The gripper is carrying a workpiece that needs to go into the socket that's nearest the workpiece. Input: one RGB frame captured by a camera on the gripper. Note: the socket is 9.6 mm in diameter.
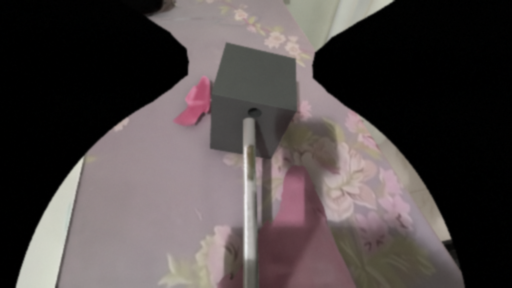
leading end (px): [249, 120]
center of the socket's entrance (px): [254, 112]
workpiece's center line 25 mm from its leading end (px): [249, 154]
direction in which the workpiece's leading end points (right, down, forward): [-0.02, -0.93, 0.38]
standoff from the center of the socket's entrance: 5.5 mm
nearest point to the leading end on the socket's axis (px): [254, 118]
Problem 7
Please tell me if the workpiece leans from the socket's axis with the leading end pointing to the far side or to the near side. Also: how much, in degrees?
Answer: 11° to the near side
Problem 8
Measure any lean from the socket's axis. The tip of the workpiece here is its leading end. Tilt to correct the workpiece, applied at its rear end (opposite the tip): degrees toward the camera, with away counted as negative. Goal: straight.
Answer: 11°
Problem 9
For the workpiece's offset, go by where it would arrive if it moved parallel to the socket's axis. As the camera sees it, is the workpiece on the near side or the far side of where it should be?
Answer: the far side
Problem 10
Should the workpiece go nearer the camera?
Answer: Yes
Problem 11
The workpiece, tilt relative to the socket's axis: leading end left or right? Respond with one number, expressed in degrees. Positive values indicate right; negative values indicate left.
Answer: -7
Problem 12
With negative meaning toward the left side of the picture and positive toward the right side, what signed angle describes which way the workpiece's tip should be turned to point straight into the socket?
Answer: +7°
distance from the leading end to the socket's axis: 3.9 mm
